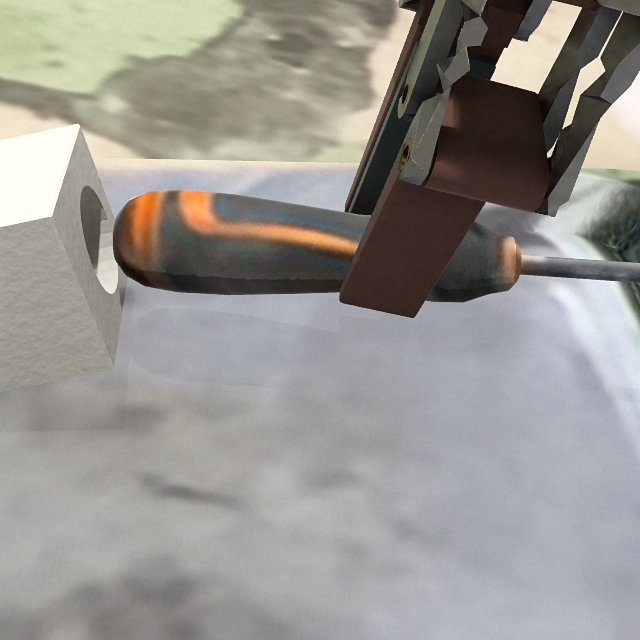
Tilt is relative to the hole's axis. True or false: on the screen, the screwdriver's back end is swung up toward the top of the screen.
False
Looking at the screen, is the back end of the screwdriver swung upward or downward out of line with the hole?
downward
